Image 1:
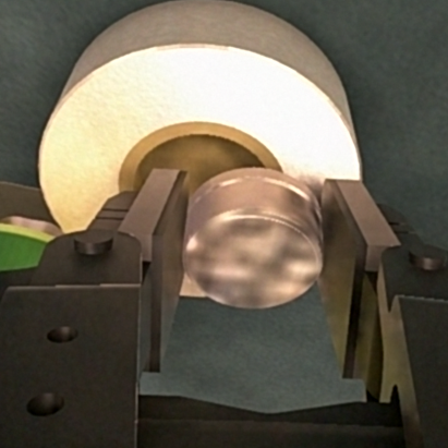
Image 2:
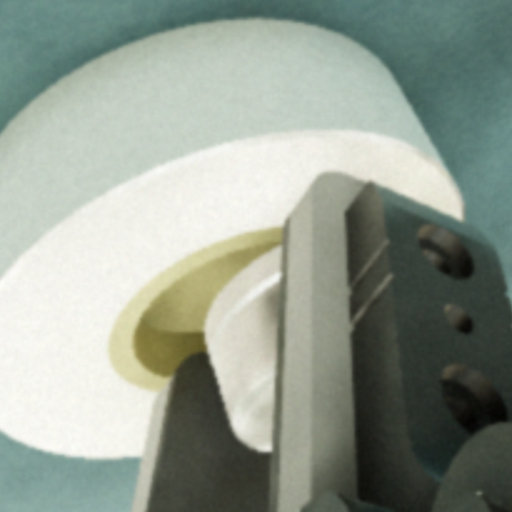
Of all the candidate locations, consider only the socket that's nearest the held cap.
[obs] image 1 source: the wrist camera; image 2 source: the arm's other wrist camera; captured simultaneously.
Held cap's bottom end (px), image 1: (253, 220)
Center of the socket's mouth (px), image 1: (202, 191)
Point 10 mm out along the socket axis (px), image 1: (199, 223)
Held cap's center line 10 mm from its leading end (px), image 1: (253, 255)
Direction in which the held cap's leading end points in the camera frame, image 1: [-0.02, -0.60, 0.80]
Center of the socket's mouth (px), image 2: (243, 314)
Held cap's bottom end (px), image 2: (313, 296)
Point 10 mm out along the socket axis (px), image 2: (263, 384)
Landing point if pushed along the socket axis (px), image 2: (301, 262)
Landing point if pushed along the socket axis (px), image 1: (253, 204)
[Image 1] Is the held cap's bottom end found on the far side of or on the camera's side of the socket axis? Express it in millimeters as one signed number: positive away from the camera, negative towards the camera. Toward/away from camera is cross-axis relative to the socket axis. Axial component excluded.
+3.0
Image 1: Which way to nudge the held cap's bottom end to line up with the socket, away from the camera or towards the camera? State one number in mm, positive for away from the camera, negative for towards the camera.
-3.0
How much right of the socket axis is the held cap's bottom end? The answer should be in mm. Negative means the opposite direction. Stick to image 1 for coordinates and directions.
+10.8
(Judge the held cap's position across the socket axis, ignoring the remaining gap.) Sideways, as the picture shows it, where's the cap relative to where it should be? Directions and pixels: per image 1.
Too far right
